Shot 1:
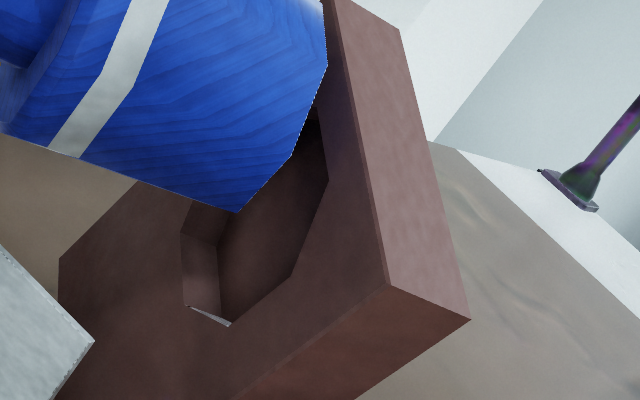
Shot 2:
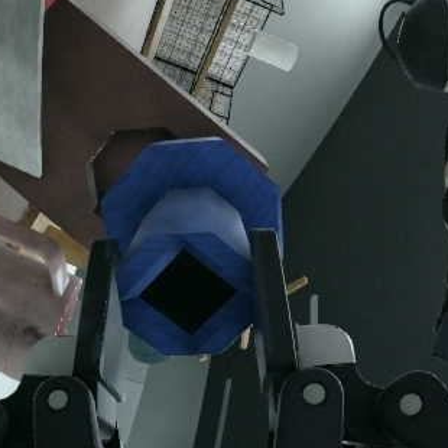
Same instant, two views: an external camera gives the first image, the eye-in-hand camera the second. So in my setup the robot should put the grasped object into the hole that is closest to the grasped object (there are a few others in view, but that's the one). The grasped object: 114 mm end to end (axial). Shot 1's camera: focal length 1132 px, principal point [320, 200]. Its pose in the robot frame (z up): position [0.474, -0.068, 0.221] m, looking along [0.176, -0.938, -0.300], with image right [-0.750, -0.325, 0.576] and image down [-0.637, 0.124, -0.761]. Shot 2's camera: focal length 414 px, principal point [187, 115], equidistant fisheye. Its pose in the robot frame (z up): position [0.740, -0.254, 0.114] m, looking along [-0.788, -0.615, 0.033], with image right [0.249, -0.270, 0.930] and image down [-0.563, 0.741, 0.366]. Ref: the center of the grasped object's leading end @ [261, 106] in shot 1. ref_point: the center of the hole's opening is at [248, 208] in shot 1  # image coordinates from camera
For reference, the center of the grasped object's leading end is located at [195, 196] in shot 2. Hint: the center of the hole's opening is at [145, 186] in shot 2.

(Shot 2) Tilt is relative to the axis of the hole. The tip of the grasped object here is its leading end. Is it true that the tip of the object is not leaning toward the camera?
Yes
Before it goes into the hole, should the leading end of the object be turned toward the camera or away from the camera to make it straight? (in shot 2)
toward
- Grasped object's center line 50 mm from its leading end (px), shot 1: [93, 25]
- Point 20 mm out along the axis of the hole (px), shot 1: [189, 182]
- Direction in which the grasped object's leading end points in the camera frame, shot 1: [0.81, 0.36, 0.45]
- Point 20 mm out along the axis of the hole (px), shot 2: [140, 199]
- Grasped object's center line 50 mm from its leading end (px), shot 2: [193, 224]
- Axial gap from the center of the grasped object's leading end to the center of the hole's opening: 10.4 mm
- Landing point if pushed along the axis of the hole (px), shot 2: [195, 189]
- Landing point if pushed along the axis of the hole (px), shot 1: [291, 121]
